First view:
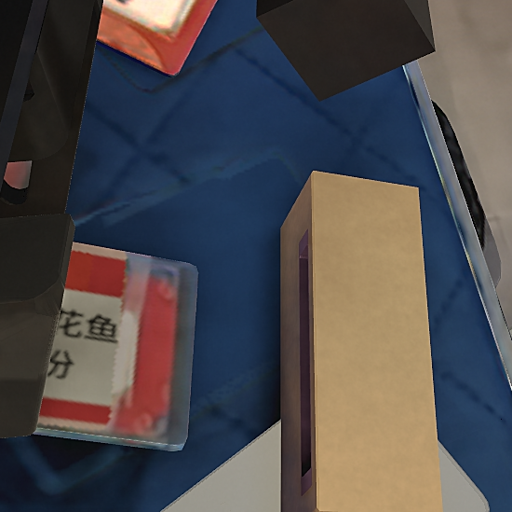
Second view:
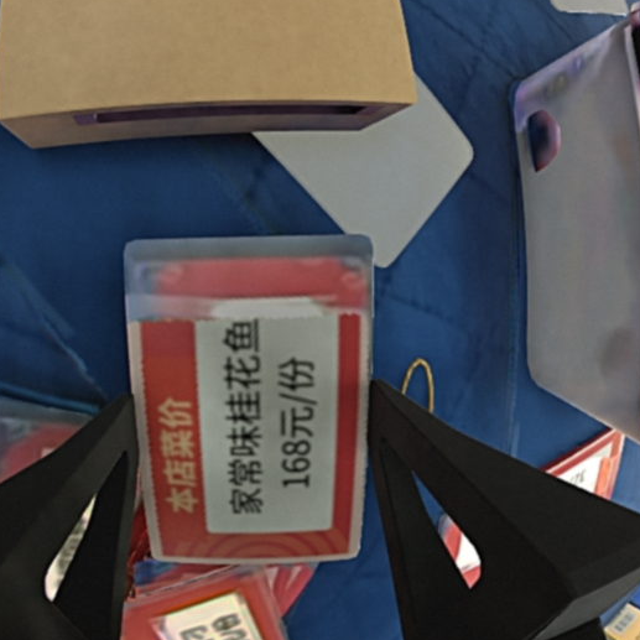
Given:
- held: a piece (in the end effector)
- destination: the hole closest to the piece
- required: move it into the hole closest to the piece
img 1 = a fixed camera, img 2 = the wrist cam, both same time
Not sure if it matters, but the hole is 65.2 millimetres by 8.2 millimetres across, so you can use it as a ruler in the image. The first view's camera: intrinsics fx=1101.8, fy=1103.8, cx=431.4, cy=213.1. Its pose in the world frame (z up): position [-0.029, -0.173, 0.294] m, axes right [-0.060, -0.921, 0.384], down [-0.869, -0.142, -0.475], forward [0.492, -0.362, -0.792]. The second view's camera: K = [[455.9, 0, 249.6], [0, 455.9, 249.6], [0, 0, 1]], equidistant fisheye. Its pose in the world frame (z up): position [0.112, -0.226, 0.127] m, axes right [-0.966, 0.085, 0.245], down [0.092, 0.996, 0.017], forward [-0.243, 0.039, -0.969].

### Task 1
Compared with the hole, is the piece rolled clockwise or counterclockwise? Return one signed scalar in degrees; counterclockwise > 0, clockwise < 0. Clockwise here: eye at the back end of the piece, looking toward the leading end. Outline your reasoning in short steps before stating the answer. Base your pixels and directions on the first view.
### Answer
Across its leading end, its midline runs from (185, 447) to (197, 269)
Matched to the hole, that would run from (180, 459) to (203, 256)
So it's rolled about 13° counterclockwise
=> 13

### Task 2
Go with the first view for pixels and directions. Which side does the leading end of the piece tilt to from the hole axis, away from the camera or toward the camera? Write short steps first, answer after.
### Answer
If it were straight, the piece would be seen about 80° from end-on
It's seen about 82° from end-on
Its back end leans 82 - 80 = 2° away from the camera, so its leading end points toward the camera
=> Toward

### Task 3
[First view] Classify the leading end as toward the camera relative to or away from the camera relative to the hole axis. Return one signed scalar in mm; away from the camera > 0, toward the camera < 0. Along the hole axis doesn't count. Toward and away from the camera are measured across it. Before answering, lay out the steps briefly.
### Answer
The first view: leading end at (192, 352), hole at (304, 355)
The second view: leading end at (247, 236), hole at (235, 110)
Let g be the gap along the axis, d the offset away from the first view's camera, and s the offset downward in the first view
s ≈ 2.1 mm
In the first view it looks 29.4 mm out along the axis: 0.96 g + 0.27 d = 29.4
In the second view it looks 0.2 mm across the axis (right is positive): -0.6 d + 0.8 s = 0.2
Solving: g = 29.9 mm, d = 2.5 mm
=> 2.5

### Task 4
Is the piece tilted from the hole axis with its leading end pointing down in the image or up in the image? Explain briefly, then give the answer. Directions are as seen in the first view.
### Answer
Leading end at (192, 352)
30 mm back along its center line: (74, 334)
If it were straight, that would be at (73, 340)
The difference has a component of 7.0 px up in the image
At about 3.99 px/mm, that's 7.0 / 3.99 = 1.8 mm
Its back end leans asin(1.8 / 30) = 3° that way, so its leading end points down in the image
=> Down

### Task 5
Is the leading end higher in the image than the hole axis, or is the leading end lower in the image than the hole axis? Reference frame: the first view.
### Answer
Lower
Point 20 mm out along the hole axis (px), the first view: (232, 348)
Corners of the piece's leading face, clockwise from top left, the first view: (199, 266), (187, 444), (184, 450), (196, 273)
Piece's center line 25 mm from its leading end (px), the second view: (249, 340)
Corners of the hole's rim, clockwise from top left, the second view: (93, 114), (368, 106), (354, 114), (97, 123)
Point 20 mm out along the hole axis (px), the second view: (243, 194)
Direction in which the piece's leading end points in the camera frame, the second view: [-0.02, -1.00, -0.03]
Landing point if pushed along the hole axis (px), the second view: (237, 113)
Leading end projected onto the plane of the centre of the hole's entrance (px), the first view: (301, 362)
